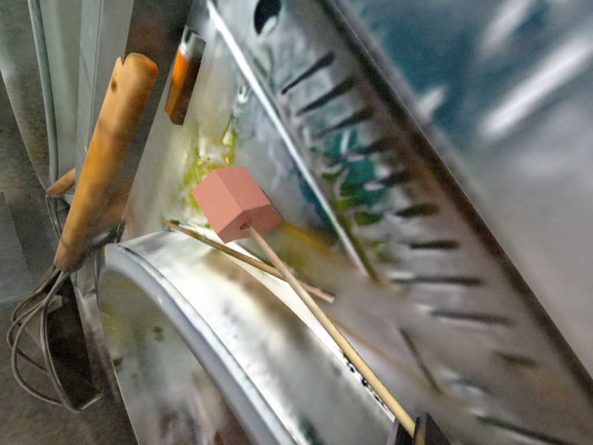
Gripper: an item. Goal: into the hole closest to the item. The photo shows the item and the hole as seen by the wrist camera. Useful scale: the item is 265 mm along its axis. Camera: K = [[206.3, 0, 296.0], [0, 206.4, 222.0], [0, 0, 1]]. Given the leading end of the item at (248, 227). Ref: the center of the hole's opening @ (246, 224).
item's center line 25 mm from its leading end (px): (274, 259)
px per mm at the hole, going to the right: 1.7
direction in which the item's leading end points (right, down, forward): [-0.65, -0.74, 0.17]
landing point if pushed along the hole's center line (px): (247, 224)
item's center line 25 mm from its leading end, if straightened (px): (271, 261)
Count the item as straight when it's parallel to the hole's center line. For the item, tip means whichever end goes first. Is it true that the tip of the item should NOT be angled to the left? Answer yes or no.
yes
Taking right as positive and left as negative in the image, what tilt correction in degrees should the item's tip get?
6°
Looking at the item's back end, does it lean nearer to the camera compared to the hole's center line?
no
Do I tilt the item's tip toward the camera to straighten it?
No.
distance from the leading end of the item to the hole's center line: 0.3 mm
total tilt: 6°
